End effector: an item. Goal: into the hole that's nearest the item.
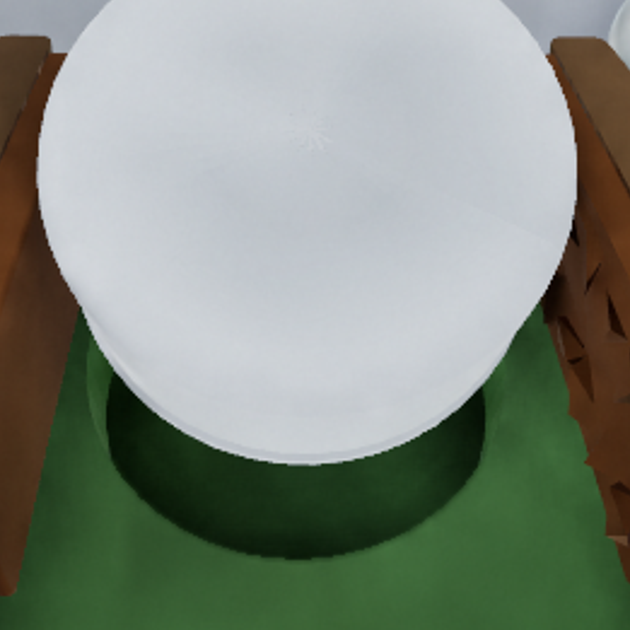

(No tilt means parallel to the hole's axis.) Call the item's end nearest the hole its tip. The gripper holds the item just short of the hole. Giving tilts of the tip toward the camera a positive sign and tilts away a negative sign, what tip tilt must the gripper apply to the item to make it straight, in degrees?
+14°
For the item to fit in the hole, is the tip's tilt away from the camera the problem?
Yes
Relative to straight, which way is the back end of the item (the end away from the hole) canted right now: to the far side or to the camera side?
Camera side
